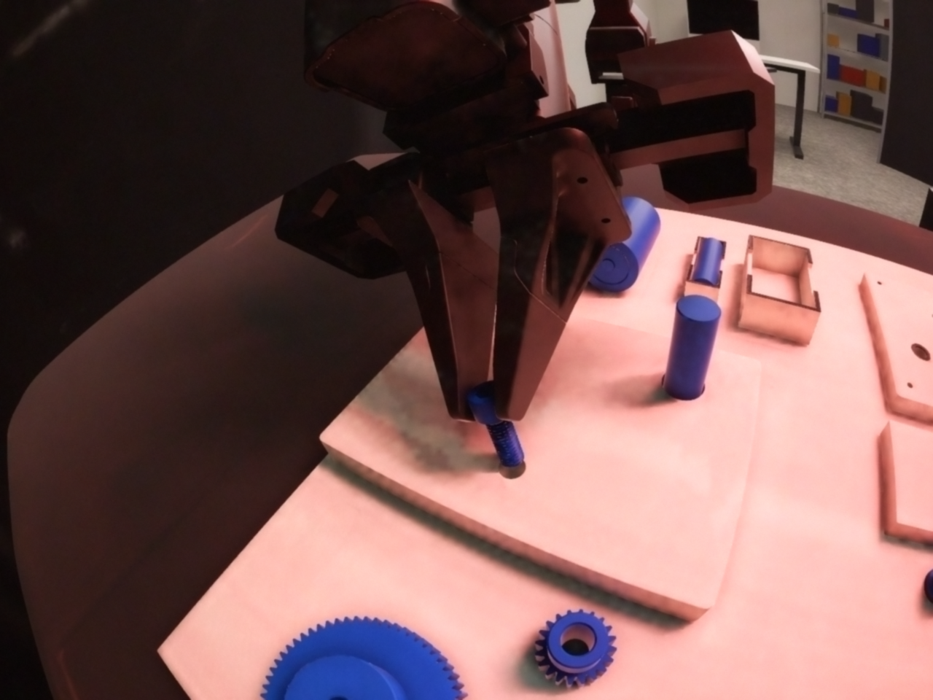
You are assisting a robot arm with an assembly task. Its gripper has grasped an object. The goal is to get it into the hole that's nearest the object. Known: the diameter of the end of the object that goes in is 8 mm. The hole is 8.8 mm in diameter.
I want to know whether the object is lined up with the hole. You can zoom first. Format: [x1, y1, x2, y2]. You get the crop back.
[450, 360, 570, 480]
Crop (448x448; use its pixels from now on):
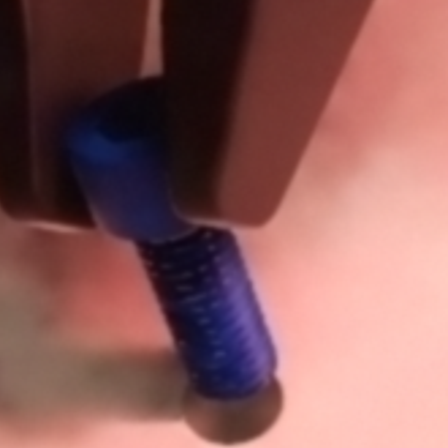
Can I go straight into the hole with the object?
No. Tilt the object's top 9 degrees to the right and 15 degrees toward the viewer, pivoting on its lower end. Shift the object 1 mm to the left and 2 mm toward the viewer. Then slide it straight in.
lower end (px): (235, 372)
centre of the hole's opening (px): (231, 401)
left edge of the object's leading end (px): (191, 386)
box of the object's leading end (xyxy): [191, 342, 279, 404]
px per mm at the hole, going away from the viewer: 9.3
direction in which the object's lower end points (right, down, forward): [0.33, 0.86, 0.40]
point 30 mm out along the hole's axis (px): (192, 178)
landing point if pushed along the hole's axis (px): (237, 384)
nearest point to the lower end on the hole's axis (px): (229, 390)
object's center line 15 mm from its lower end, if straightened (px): (218, 268)
